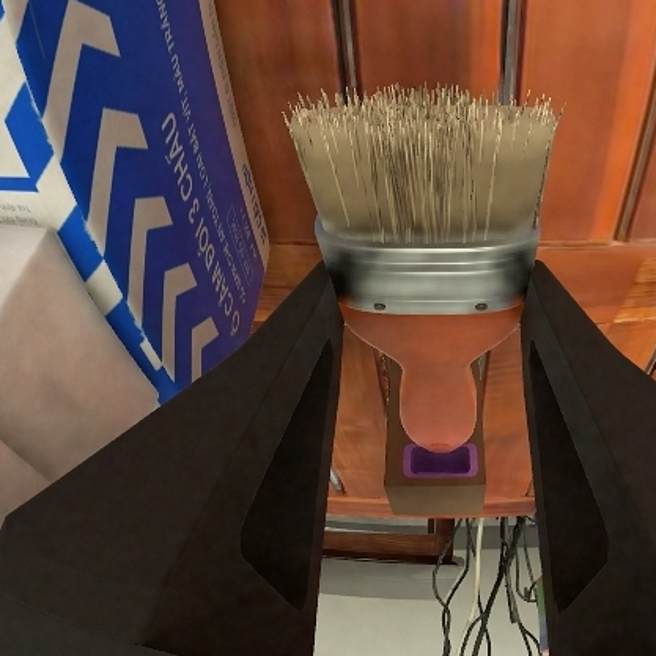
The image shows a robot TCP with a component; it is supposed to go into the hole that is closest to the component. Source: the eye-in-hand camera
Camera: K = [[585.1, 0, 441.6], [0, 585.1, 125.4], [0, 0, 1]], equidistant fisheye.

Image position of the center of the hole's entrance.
[440, 460]
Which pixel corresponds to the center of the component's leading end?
[440, 443]
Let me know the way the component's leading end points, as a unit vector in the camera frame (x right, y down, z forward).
[0.01, 0.71, 0.70]
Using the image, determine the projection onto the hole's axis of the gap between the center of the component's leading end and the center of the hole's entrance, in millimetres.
5.8 mm
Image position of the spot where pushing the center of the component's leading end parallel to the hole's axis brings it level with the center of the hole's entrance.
[441, 449]
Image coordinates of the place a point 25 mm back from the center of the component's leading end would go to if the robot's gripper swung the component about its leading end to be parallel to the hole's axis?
[439, 413]
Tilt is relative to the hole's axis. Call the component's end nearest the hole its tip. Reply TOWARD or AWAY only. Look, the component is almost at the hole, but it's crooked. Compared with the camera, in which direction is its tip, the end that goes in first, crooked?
AWAY
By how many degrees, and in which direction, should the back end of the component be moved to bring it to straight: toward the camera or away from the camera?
9°, away from the camera
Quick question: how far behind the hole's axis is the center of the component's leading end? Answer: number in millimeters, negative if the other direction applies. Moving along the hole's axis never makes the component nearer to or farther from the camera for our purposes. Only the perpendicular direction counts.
4.3
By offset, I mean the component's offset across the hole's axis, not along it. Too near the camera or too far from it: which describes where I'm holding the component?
Too far from it.
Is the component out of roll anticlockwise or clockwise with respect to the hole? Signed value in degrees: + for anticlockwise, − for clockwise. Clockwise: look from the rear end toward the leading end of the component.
-1
